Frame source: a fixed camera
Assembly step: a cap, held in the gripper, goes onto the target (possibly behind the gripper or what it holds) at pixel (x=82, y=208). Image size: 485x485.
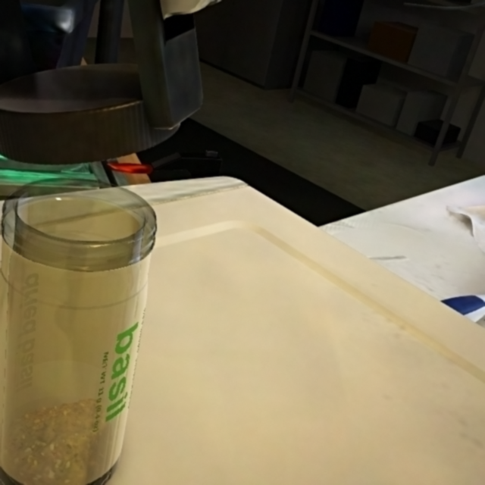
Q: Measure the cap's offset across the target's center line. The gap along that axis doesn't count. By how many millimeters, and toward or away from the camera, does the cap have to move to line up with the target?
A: 3.3 mm away from the camera.

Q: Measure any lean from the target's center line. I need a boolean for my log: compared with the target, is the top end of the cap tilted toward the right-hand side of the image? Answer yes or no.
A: no

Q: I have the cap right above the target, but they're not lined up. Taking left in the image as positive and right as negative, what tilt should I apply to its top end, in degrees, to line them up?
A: -15°

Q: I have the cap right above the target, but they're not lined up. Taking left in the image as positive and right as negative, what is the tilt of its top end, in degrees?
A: 15°
